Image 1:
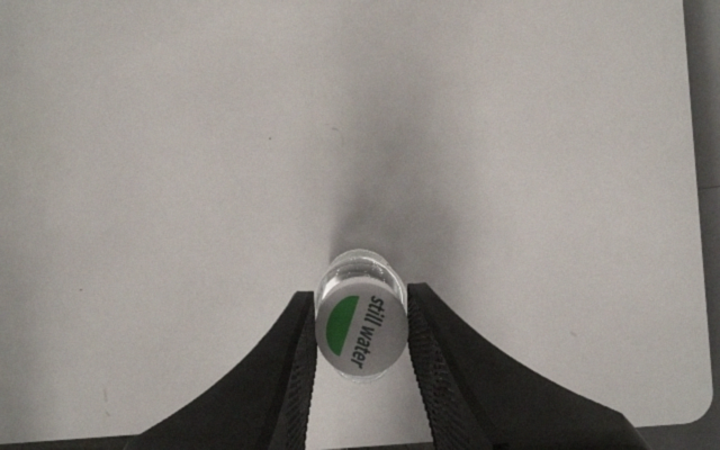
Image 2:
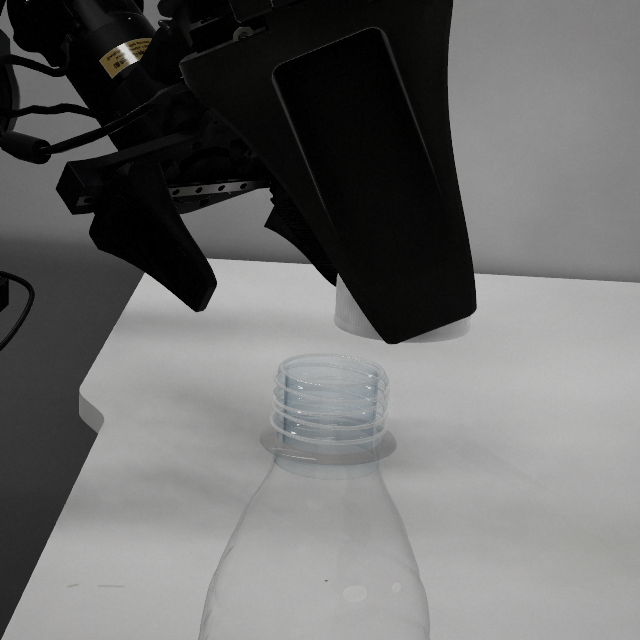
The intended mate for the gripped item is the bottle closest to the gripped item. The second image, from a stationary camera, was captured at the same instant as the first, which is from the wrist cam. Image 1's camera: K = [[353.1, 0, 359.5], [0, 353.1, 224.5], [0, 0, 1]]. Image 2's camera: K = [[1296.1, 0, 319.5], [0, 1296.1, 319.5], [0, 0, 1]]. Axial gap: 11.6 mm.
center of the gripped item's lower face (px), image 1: (361, 320)
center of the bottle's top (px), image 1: (362, 351)
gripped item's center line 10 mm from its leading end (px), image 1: (361, 328)
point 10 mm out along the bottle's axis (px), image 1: (363, 361)
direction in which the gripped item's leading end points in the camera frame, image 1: [0.00, -0.01, 1.00]
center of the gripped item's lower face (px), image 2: (402, 323)
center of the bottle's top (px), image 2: (332, 367)
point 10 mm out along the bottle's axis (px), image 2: (335, 326)
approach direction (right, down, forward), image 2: [-0.06, 0.96, 0.26]
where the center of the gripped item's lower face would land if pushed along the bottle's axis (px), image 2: (398, 372)
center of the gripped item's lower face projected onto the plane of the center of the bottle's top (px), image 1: (361, 312)
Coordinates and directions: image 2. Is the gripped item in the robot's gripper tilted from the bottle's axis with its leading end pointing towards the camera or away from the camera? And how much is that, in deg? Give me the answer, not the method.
0°
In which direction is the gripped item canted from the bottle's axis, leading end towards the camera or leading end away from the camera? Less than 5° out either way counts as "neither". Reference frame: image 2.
neither
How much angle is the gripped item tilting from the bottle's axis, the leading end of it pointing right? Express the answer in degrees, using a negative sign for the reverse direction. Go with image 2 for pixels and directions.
1
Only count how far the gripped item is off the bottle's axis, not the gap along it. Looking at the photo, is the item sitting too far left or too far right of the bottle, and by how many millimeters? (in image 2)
Too far right, 15.4 mm
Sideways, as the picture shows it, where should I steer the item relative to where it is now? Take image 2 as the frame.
Further left
